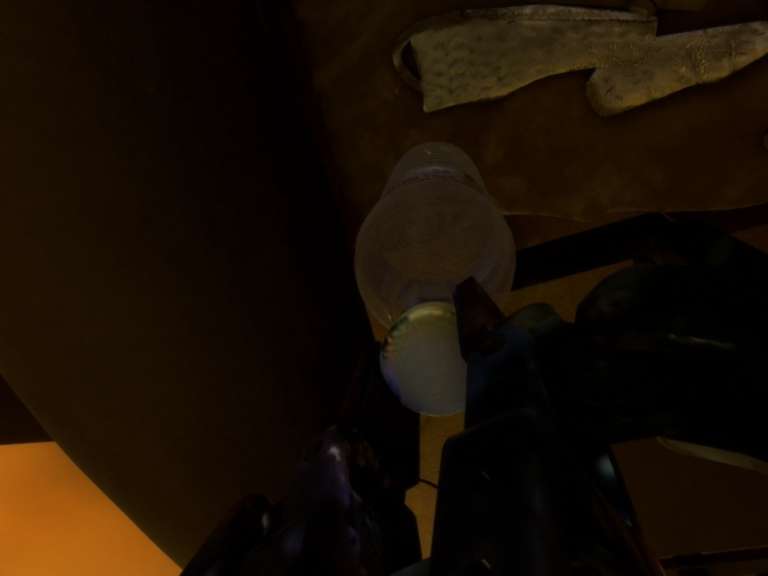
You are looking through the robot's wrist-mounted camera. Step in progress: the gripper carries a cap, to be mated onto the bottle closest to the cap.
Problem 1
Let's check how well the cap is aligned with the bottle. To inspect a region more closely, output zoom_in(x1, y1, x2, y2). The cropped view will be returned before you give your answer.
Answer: zoom_in(360, 250, 550, 440)
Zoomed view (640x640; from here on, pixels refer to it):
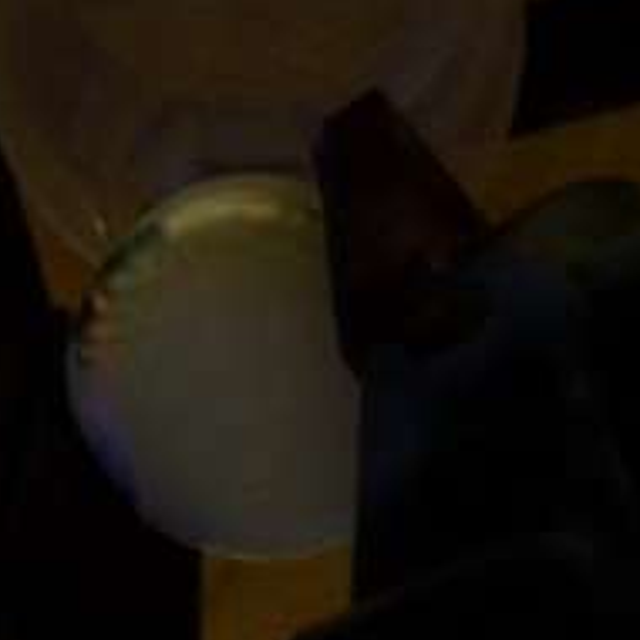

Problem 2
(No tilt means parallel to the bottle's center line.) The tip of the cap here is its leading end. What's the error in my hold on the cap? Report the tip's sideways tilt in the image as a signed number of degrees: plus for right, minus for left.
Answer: 8°

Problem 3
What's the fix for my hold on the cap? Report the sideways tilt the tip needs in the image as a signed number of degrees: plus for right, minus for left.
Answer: -8°

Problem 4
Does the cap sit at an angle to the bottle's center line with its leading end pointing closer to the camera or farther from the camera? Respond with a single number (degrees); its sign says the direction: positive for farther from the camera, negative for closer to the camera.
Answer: +18

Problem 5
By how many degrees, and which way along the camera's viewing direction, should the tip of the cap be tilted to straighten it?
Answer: 18° toward the camera

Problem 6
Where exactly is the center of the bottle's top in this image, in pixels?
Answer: (244, 246)

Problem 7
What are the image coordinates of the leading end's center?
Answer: (264, 346)

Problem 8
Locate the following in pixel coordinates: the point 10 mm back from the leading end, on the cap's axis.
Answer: (246, 386)

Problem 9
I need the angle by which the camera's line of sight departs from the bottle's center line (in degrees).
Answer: 32

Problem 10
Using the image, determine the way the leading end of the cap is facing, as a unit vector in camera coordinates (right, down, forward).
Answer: [0.26, -0.15, 0.95]

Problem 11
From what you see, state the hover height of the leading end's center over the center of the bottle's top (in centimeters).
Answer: 1.52

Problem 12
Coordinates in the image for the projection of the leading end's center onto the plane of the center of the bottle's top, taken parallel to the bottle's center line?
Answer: (263, 249)

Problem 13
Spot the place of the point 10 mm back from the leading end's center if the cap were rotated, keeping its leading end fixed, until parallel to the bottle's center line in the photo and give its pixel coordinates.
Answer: (265, 423)

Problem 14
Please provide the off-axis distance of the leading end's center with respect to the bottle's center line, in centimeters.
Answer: 0.17
